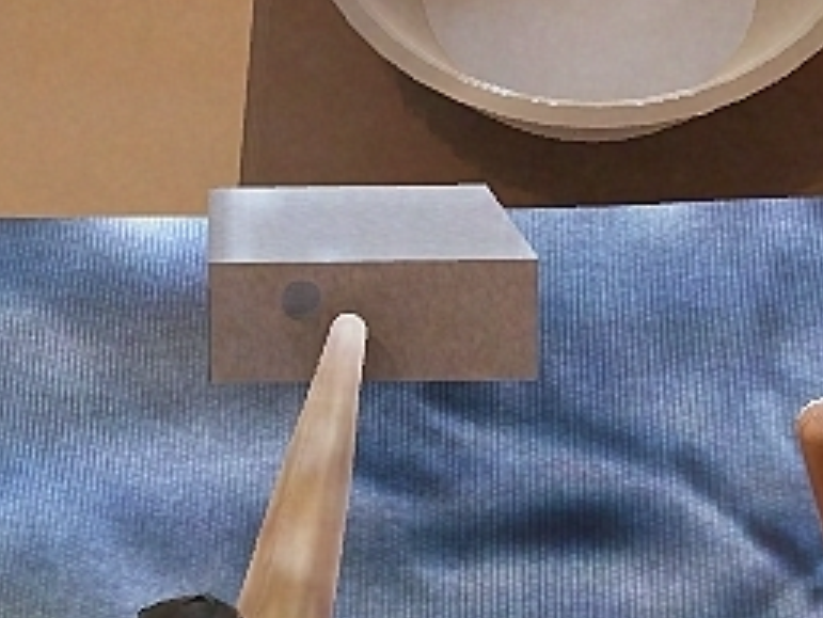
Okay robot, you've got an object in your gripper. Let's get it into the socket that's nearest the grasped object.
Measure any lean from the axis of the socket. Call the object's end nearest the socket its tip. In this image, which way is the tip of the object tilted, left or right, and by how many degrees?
Right, 4.5 degrees
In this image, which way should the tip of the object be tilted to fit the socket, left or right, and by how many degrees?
Left, 4.5 degrees
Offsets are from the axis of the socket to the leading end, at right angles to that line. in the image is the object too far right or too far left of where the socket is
too far right
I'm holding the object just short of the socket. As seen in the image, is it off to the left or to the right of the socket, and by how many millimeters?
To the right, 6.4 mm
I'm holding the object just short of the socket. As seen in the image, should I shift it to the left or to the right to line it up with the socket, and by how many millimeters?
To the left, 6.4 mm
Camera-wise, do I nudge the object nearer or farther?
nearer
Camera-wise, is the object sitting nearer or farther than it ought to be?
farther
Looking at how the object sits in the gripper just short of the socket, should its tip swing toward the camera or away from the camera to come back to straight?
Its tip should swing 7.8° toward the camera.
